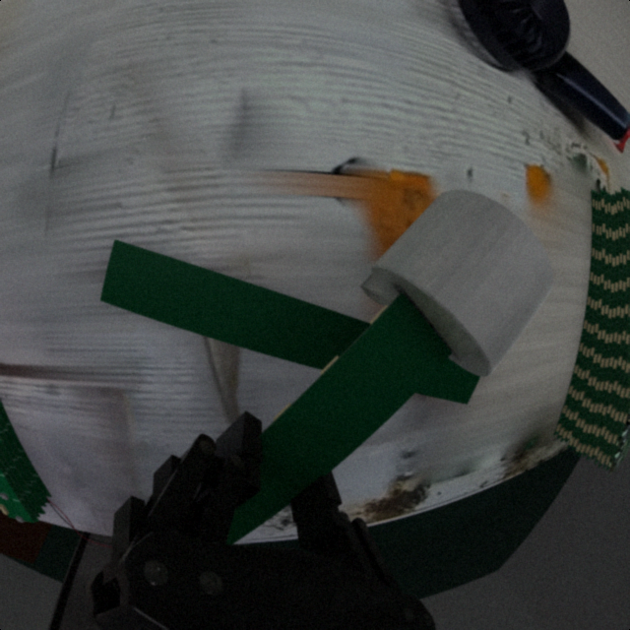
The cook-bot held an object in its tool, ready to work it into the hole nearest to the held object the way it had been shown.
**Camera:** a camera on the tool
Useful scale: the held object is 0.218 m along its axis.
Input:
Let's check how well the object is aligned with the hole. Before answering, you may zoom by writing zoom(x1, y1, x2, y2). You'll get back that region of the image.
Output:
zoom(200, 210, 520, 530)
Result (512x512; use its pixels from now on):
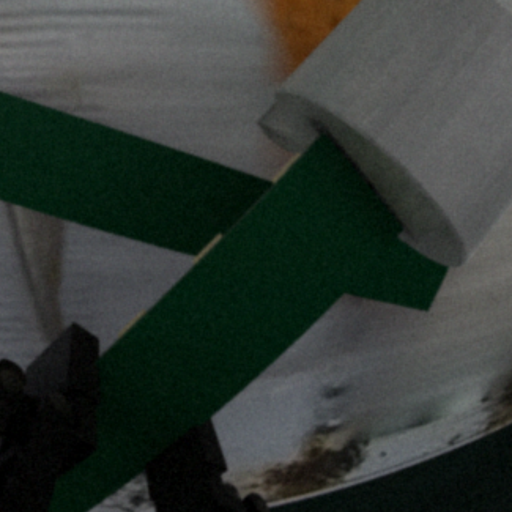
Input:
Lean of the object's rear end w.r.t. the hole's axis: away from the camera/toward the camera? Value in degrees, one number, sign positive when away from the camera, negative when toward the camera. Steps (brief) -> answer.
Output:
If it were straight, the object would be seen about 78° from end-on
It's seen about 79° from end-on
Its rear end leans 79 - 78 = 1° away from the camera, so its leading end points toward the camera
Answer: 1
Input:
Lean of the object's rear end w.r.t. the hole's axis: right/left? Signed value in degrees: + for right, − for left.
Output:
-1
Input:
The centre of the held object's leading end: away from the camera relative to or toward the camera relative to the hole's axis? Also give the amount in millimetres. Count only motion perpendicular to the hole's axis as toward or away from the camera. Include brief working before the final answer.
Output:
Leading end at x=365, y=182, hole at x=365, y=182
Gap along the axis ≈ 0.4 mm
Pushed straight in, it lands at x=366, y=180
Its miss has a component of 2.3 px toward the camera
Scale that way ≈ 0.99 px/mm
Offset = 2.3 / 0.99 = 2.3 mm
Answer: toward, 2.3 mm
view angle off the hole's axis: 78 deg
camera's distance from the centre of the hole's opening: 10.5 cm
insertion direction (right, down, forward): [0.69, -0.72, -0.03]
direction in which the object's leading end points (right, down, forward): [0.69, -0.72, -0.04]
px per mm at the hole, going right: 4.7
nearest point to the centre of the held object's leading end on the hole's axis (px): x=364, y=184
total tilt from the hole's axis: 1 deg
